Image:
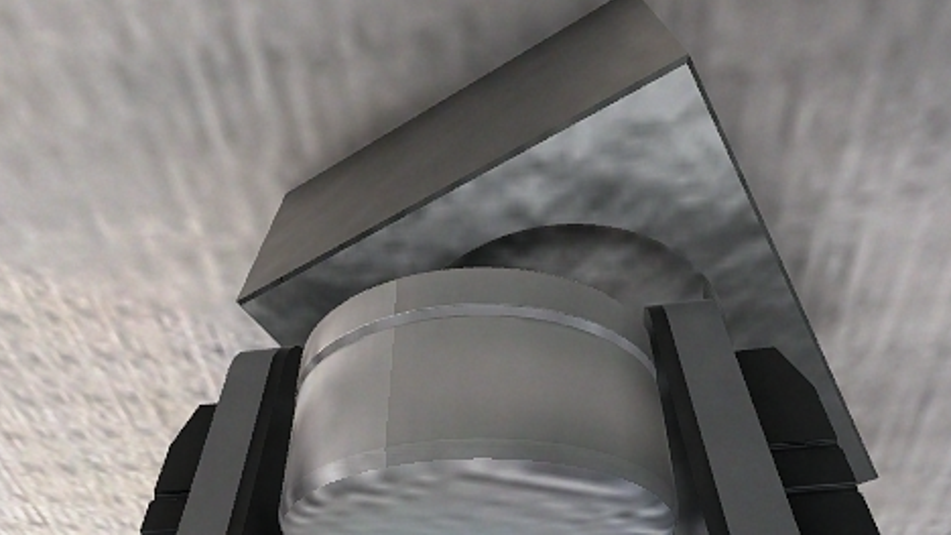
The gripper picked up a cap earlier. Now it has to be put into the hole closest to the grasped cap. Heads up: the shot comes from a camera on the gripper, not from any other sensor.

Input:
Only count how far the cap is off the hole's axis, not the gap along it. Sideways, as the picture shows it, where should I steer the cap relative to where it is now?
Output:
Further right
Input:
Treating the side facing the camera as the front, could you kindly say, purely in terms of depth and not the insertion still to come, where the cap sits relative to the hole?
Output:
In front of it
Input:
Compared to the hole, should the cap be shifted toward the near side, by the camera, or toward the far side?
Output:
Toward the far side, 11.2 mm.
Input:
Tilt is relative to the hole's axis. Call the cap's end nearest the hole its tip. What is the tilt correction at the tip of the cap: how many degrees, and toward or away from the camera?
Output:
16° away from the camera
